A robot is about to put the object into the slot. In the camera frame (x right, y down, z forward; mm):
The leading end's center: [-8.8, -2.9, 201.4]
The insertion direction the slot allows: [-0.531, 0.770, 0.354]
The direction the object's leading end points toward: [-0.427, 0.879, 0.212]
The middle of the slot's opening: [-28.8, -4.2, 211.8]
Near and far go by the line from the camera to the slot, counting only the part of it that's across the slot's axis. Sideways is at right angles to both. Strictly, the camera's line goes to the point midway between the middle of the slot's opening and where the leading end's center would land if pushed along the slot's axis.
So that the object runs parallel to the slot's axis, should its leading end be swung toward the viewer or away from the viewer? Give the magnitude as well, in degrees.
9 degrees away
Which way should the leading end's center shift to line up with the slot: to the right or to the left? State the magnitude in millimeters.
16.7 mm left
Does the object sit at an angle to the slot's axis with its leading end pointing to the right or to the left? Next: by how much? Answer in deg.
8 degrees right
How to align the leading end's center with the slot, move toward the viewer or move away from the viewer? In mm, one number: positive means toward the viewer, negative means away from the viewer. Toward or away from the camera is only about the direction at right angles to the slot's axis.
-7.7
